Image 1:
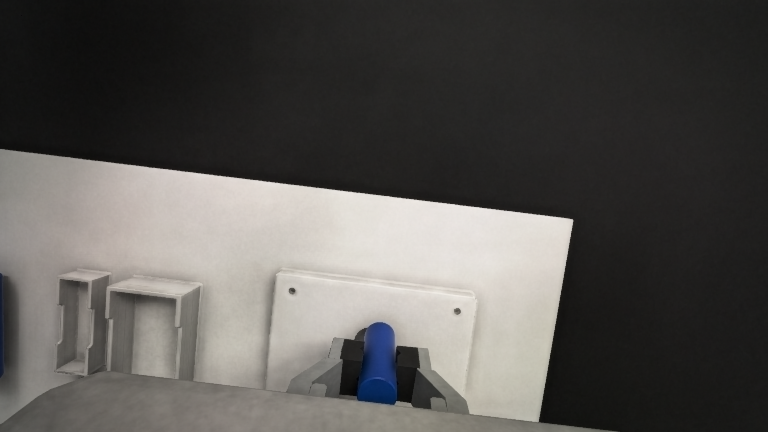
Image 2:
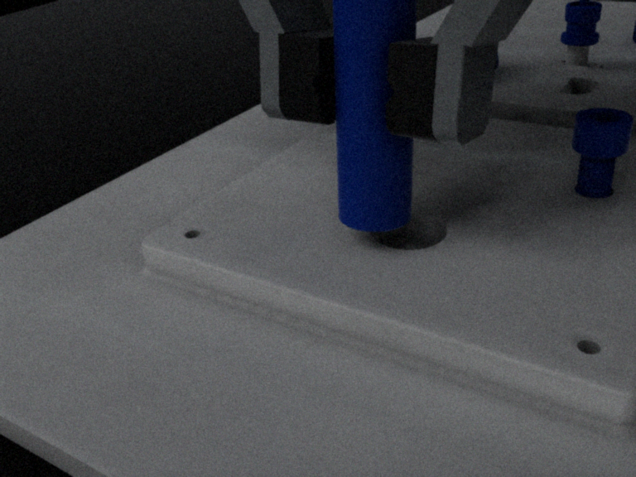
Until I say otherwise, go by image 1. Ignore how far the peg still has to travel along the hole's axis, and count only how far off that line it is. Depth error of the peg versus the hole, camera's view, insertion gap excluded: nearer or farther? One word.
nearer

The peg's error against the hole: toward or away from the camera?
Toward

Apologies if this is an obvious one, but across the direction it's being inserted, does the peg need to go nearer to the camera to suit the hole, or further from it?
further

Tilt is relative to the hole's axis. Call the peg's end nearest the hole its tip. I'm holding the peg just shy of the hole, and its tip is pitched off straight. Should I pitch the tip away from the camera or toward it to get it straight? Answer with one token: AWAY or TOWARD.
AWAY

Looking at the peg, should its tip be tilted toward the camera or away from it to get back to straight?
away

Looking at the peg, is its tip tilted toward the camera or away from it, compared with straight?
toward

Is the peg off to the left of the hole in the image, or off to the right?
It's off to the right.
